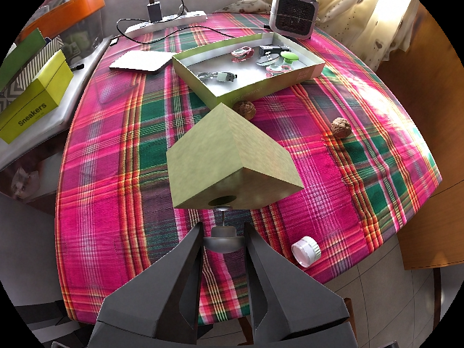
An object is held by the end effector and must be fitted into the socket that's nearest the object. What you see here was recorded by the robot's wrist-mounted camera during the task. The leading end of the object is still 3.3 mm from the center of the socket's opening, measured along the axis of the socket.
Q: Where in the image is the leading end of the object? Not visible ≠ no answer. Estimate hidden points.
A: (222,205)
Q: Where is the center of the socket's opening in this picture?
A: (222,200)
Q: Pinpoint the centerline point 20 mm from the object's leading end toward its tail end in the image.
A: (223,237)
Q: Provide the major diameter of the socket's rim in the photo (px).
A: 30
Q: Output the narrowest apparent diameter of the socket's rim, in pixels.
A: 8
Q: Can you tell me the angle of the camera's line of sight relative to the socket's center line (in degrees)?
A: 75
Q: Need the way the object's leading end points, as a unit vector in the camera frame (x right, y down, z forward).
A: [-0.03, -0.95, 0.31]
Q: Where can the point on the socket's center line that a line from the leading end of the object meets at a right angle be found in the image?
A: (223,205)
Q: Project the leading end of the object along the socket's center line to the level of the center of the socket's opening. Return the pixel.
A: (221,200)
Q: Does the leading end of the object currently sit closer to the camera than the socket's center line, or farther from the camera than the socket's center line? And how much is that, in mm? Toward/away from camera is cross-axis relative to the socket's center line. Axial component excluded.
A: Hard to tell from this view: probably between 6.0 mm closer and 5.0 mm farther. I'd look again from closer, or from another side.
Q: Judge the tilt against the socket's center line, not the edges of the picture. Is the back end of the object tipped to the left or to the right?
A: left
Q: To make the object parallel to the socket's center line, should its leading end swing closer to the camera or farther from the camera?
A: Farther
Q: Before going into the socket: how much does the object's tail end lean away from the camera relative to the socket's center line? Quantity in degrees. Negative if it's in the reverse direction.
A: 5
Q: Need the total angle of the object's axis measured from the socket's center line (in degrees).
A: 14
